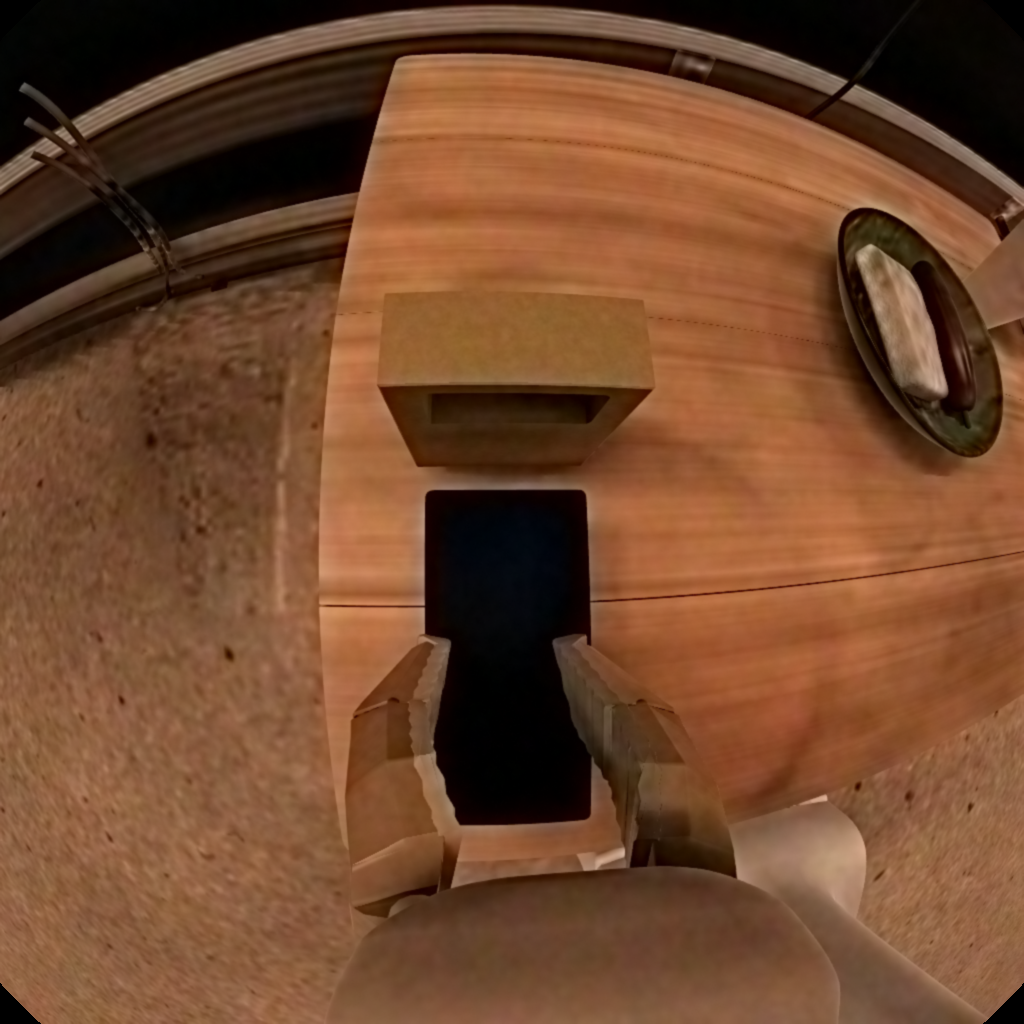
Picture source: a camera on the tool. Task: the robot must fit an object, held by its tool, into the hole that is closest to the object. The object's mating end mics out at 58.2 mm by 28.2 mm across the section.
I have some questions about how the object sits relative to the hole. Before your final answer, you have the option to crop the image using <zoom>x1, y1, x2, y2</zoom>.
<zoom>290, 360, 850, 920</zoom>
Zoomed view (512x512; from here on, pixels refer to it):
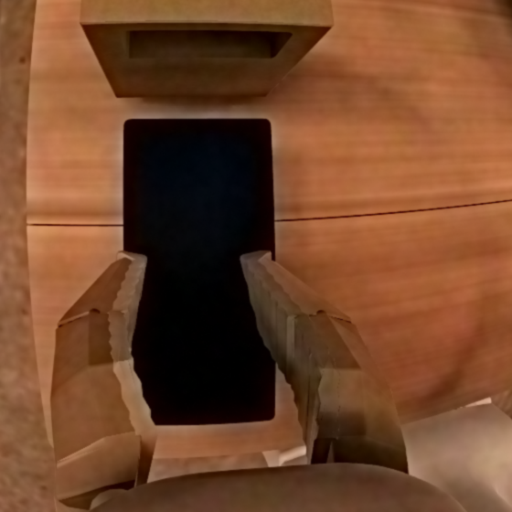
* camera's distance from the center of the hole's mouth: 16.0 cm
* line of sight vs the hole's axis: 70°
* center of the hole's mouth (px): (204, 45)
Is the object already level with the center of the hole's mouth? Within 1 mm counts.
no
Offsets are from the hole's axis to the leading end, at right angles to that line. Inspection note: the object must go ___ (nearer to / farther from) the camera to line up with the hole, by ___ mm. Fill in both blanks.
Nearer to, 28.9 mm
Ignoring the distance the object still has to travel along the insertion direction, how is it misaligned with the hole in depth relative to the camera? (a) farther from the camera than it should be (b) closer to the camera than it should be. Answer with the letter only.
a
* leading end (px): (196, 123)
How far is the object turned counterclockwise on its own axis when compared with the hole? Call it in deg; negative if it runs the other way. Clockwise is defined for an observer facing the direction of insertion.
1
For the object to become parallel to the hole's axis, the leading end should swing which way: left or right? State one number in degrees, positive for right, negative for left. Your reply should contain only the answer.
0
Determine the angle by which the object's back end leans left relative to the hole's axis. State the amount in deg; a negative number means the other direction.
0
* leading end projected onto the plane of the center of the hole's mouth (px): (195, 68)
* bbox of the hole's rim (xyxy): [118, 30, 294, 58]
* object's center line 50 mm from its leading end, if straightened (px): (199, 244)
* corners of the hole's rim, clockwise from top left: (118, 30), (294, 32), (274, 58), (126, 58)
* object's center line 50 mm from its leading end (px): (198, 245)
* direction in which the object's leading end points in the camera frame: [-0.02, -0.99, 0.14]
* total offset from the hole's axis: 29.1 mm
